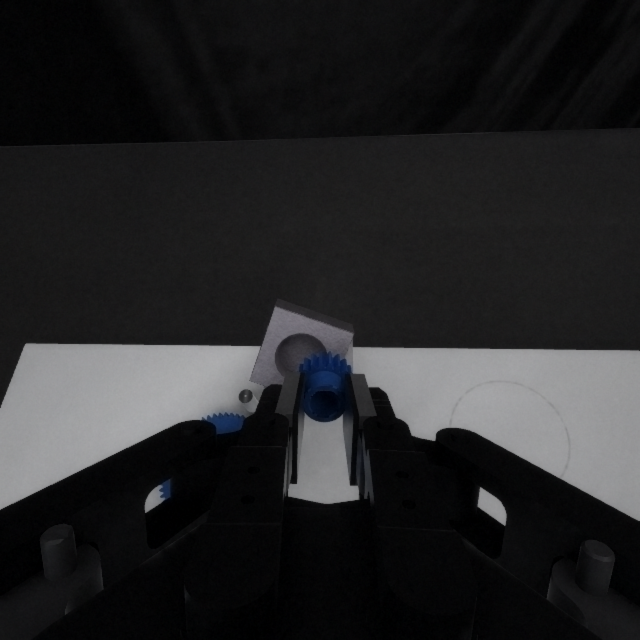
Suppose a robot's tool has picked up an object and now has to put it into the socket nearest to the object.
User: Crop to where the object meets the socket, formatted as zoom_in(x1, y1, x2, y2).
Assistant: zoom_in(250, 290, 420, 460)
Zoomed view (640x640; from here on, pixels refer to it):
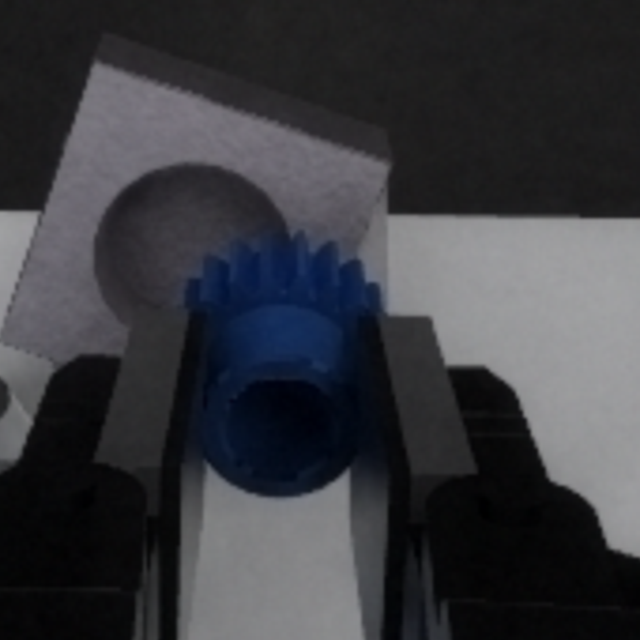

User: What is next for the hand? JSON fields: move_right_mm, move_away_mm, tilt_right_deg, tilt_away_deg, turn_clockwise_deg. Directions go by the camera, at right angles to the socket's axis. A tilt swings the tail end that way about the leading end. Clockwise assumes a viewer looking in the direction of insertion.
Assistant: {"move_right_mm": -10.1, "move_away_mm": 0.8, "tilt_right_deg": 0, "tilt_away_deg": -6, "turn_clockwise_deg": 0}

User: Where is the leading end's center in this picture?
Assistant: (281, 326)

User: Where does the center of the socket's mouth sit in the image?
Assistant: (193, 259)

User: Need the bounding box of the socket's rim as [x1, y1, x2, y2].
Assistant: [93, 163, 292, 351]

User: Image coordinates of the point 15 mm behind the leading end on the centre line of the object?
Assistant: (281, 400)

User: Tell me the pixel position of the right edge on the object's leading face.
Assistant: (388, 331)

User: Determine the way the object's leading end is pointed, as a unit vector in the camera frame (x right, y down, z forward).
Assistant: [0.01, -0.35, 0.94]

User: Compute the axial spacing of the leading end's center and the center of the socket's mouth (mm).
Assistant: 21.7

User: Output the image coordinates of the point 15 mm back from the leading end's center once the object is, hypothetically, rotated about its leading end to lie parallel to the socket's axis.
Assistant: (282, 384)

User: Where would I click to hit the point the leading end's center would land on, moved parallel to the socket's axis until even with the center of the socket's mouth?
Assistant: (279, 256)
